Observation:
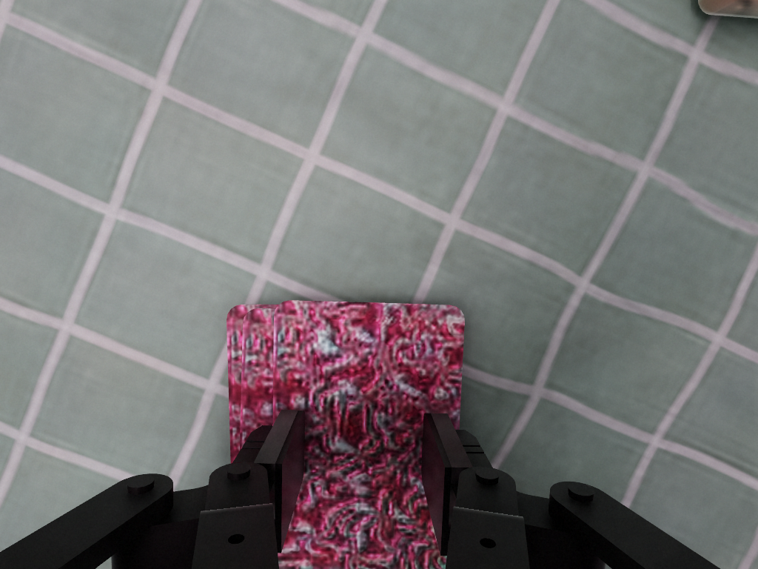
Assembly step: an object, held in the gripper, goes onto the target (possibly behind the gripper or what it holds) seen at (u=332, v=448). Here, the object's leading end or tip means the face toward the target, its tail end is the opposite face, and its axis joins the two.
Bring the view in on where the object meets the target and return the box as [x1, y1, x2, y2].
[140, 119, 590, 569]
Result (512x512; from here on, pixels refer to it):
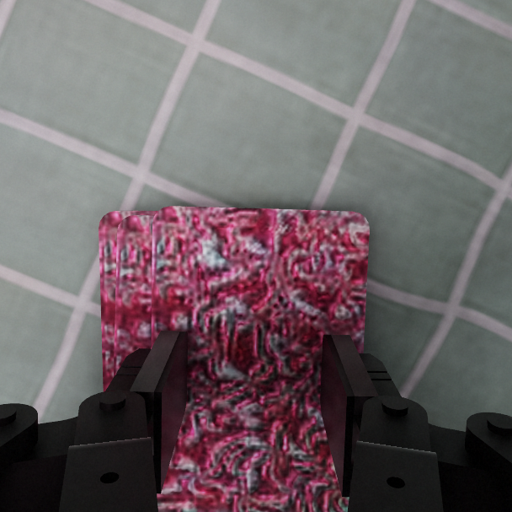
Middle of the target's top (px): x=219, y=375
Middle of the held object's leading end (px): x=218, y=366
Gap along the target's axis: 1.6 mm

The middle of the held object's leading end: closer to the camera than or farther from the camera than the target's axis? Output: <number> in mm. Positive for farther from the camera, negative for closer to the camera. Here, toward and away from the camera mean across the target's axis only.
-3.3

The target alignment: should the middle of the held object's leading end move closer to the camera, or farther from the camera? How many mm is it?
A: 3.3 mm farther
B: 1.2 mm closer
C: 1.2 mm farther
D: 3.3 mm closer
A

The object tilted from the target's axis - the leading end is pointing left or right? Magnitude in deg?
0.2° left

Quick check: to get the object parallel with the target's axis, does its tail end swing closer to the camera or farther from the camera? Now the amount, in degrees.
0.8° farther

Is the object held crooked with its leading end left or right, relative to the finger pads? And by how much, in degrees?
Unclear from this view: somewhere between 15.0° left and 14.0° right. I'd look again from closer, or from another side.

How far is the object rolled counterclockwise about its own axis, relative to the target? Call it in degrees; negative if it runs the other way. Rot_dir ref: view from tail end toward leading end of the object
+1.7
